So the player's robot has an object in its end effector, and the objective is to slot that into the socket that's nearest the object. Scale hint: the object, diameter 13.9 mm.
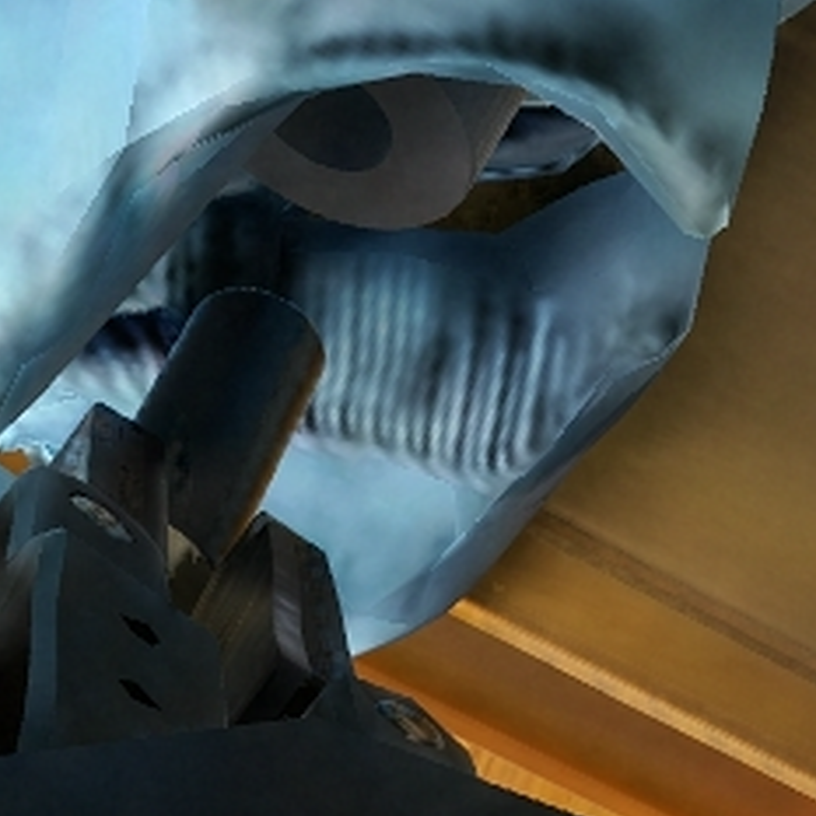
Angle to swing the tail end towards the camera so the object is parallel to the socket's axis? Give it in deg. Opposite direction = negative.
-15
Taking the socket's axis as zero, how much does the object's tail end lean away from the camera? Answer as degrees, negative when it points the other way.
-15
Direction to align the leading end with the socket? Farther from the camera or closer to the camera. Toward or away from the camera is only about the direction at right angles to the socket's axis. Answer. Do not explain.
Farther
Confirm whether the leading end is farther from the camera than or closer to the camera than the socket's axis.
Closer
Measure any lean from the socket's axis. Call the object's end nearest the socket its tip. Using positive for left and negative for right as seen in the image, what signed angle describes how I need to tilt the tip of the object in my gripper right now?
-3°
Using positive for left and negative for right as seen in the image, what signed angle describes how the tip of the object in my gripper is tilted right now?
3°
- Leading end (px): [260, 339]
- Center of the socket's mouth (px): [323, 116]
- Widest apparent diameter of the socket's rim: 152 px
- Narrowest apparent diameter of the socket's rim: 91 px
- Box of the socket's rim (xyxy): [255, 58, 392, 171]
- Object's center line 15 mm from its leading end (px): [206, 441]
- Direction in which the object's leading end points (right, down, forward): [0.37, -0.64, 0.67]
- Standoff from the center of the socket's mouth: 0.0284 m
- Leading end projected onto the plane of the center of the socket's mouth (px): [386, 137]
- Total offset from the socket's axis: 0.0073 m
